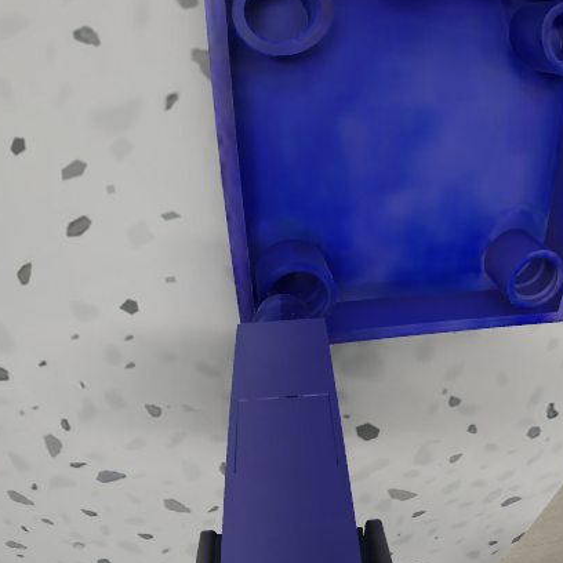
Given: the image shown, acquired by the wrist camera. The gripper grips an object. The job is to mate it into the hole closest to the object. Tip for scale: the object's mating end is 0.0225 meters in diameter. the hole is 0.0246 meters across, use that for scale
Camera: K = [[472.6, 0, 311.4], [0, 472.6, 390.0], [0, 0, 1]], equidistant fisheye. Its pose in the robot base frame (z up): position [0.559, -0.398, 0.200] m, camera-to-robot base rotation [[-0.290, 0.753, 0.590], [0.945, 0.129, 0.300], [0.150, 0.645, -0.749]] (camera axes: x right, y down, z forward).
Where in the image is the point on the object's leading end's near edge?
[277, 293]
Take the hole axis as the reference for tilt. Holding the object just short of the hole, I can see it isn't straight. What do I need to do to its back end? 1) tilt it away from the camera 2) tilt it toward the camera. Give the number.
2
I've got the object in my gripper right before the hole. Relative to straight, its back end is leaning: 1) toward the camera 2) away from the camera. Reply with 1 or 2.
2
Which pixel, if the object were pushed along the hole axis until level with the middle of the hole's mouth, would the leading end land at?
[280, 305]
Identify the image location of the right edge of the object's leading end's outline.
[308, 310]
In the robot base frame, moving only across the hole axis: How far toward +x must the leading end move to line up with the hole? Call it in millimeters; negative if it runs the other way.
-5
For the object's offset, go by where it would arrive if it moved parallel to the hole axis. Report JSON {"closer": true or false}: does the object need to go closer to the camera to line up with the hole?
{"closer": true}
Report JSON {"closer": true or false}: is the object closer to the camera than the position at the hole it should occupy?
{"closer": false}
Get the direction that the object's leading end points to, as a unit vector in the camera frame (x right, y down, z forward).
[-0.07, -0.68, 0.73]
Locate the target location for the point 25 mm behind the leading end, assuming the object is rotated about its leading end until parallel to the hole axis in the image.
[289, 351]
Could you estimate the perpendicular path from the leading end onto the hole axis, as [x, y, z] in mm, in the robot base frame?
[-4.6, 6.1, 0.0]
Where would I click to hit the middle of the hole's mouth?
[298, 298]
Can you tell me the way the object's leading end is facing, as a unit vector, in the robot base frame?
[-0.07, 0.07, -1.00]
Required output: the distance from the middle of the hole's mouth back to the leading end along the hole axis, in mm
8
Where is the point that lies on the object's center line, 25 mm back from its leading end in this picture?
[284, 353]
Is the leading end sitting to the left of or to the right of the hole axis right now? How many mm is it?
7 mm left
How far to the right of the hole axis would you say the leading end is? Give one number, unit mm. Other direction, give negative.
-7
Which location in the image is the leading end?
[282, 314]
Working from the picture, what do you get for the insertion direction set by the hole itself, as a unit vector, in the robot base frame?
[0.00, 0.00, -1.00]
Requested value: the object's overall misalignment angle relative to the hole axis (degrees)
5
